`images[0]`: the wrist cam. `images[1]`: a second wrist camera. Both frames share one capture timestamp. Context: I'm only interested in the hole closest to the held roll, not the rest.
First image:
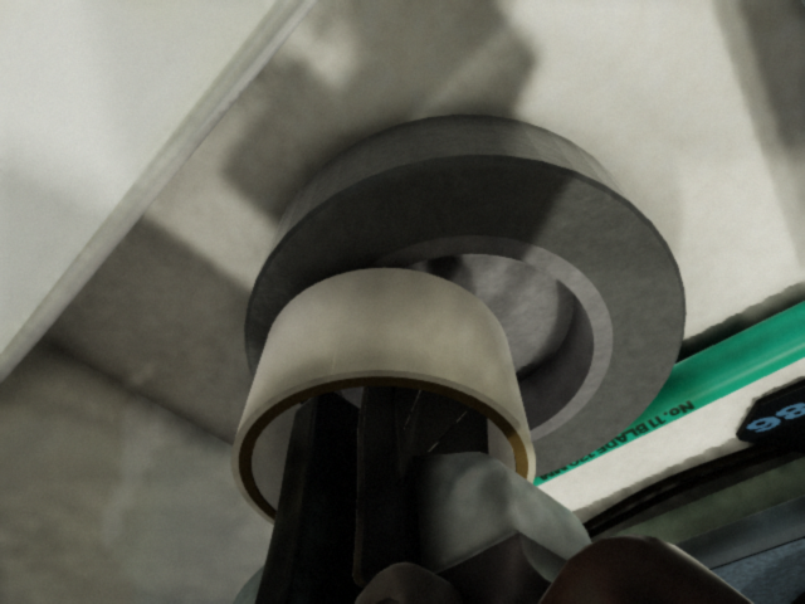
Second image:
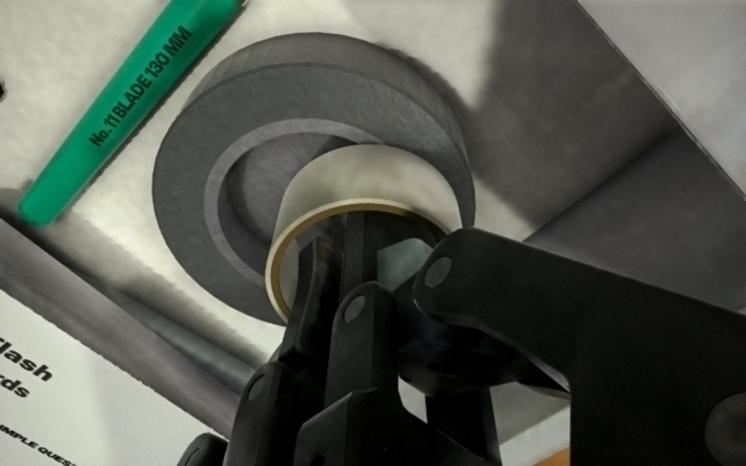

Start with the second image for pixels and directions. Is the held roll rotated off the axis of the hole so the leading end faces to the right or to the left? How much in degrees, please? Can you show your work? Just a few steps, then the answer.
Leading end at (369, 224)
10 mm back along its center line: (368, 248)
If it were straight, that would be at (368, 249)
The difference has a component of 0.1 px to the right
At about 4.23 px/mm, that's 0.1 / 4.23 = 0.0 mm
Its rear end leans asin(0.0 / 10) = 0° that way
Final answer: 0°
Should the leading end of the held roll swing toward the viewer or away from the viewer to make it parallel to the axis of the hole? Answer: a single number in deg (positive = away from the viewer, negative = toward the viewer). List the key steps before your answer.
If it were straight, the held roll would be seen about 36° from end-on
It's seen about 35° from end-on
Its rear end leans 36 - 35 = 1° toward the viewer, so its leading end points away from the viewer
Final answer: -1
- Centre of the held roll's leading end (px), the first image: (387, 369)
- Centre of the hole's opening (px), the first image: (462, 365)
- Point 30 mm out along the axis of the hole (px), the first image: (482, 510)
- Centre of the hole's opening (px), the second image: (314, 219)
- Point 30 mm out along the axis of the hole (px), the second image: (301, 300)
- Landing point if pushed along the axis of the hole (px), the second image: (369, 219)
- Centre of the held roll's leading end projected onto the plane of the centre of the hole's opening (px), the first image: (387, 362)
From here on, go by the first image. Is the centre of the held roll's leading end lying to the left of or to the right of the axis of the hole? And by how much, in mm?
Left, 13.9 mm
